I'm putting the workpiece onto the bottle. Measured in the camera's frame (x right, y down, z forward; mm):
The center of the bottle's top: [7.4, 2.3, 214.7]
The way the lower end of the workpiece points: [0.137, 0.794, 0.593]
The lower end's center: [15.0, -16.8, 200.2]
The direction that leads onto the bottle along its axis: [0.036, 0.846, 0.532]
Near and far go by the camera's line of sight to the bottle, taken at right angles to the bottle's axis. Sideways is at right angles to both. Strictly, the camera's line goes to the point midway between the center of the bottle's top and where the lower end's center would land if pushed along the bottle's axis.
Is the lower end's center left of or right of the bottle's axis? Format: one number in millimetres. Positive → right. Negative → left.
8.5
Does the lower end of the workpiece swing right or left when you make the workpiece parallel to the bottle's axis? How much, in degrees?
6° left
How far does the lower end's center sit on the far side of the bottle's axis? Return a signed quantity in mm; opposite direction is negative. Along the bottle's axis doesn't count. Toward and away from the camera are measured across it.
-1.8
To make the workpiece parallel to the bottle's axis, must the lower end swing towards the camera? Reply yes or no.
Yes
